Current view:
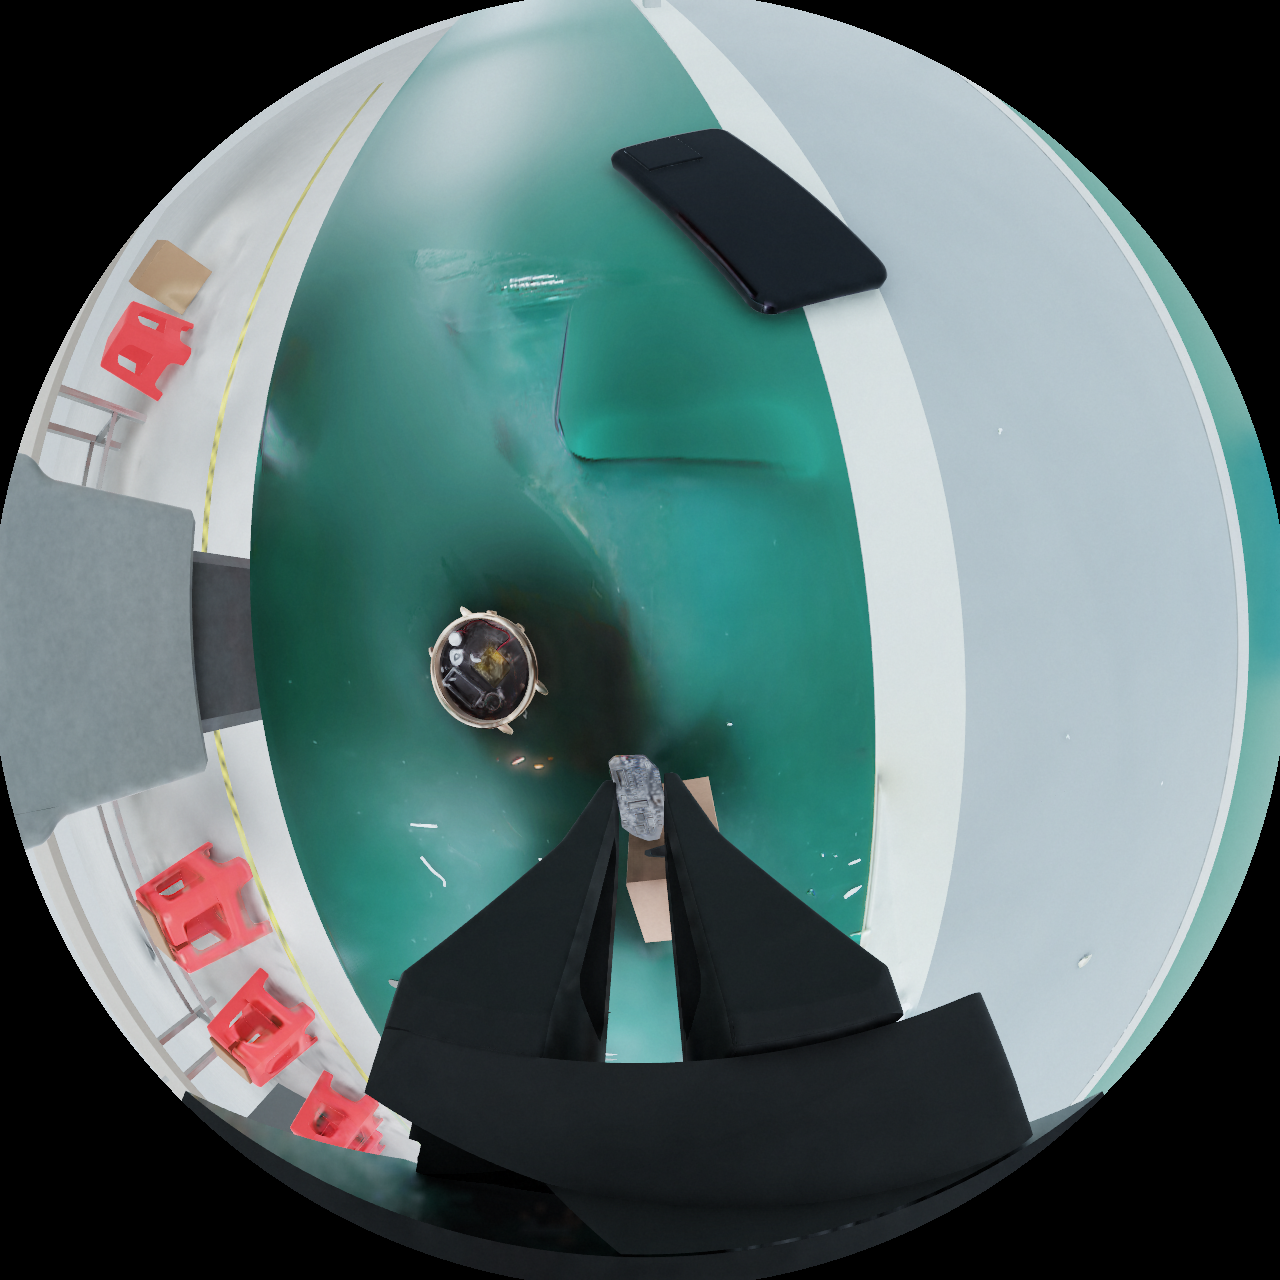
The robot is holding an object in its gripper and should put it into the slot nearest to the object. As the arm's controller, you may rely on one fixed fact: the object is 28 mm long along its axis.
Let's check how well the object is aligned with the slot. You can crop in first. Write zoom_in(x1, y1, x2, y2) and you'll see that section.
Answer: zoom_in(580, 710, 770, 900)
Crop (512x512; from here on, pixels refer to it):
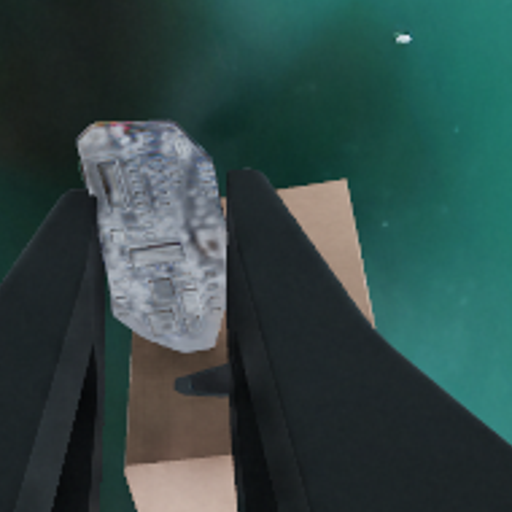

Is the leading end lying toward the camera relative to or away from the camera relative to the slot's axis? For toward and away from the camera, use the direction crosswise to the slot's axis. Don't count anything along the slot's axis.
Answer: Away

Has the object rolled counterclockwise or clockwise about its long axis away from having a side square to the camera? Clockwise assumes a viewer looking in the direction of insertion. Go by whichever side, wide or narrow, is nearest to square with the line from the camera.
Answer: Clockwise

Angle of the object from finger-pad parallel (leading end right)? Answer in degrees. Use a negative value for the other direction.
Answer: 11

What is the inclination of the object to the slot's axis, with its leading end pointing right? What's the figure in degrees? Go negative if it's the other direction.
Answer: 1

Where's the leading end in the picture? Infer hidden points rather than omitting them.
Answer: [192, 349]

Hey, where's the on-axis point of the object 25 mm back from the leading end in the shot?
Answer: [138, 149]

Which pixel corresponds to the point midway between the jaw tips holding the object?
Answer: [162, 230]

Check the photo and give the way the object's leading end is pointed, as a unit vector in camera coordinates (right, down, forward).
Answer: [0.20, 0.93, 0.30]

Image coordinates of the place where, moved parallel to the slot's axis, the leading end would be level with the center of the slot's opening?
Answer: [200, 379]
